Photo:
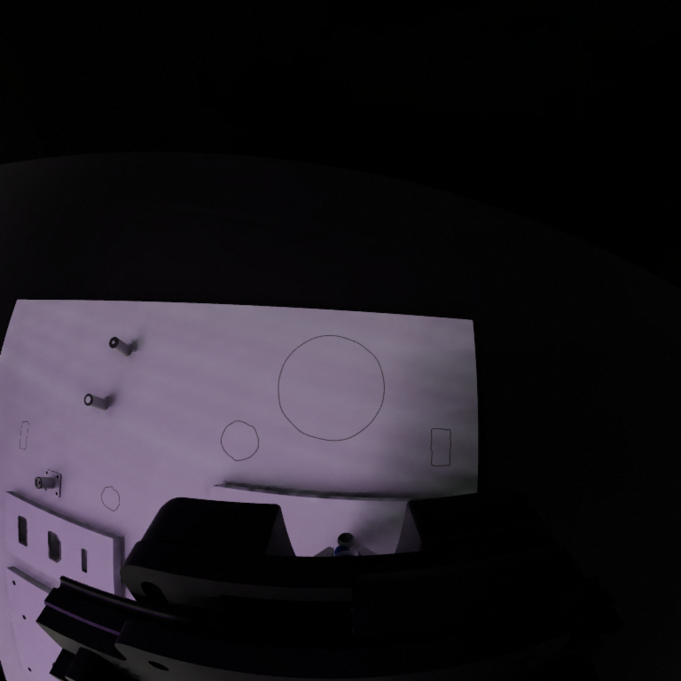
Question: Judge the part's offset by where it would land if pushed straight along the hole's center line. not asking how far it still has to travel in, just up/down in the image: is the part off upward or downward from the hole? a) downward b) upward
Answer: a

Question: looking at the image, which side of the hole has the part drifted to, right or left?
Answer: left

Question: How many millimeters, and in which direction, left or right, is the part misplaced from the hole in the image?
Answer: 2.3 mm, left

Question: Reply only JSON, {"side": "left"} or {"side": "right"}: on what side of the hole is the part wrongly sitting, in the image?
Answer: {"side": "left"}
